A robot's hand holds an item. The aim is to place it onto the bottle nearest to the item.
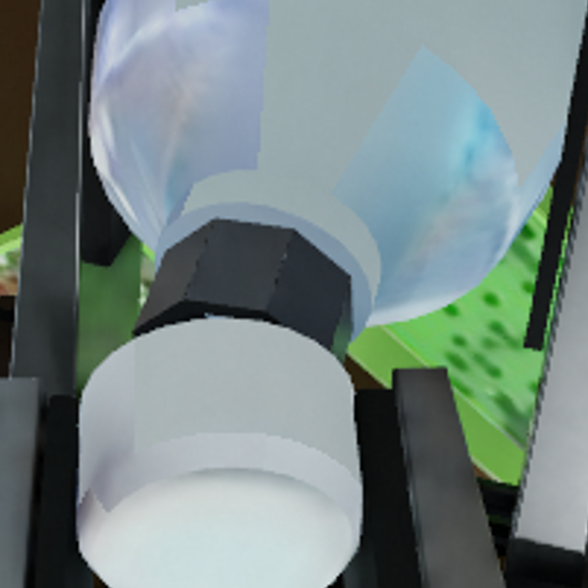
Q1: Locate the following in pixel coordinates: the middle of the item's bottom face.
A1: [218, 413]

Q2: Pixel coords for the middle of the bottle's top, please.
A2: [230, 372]

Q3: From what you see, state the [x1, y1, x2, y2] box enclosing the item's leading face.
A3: [80, 319, 355, 497]

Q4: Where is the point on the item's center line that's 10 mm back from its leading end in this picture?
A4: [222, 516]

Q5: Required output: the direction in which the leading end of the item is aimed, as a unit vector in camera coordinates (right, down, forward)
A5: [-0.08, -0.67, 0.74]

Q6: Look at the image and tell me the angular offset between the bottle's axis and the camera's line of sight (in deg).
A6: 52 deg

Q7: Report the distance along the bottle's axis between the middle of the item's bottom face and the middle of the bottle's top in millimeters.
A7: 3.4 mm

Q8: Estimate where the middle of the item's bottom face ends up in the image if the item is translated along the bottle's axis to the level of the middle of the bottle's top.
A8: [229, 381]

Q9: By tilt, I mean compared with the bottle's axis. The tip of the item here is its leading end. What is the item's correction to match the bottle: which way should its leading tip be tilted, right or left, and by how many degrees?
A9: Right, 17 degrees

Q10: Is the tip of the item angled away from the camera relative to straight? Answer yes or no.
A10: yes

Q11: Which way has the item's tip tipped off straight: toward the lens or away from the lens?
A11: Away from the lens, by 6°.

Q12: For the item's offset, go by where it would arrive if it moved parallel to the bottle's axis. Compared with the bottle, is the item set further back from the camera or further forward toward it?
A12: Further back

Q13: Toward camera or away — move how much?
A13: 1.2 mm toward the camera.
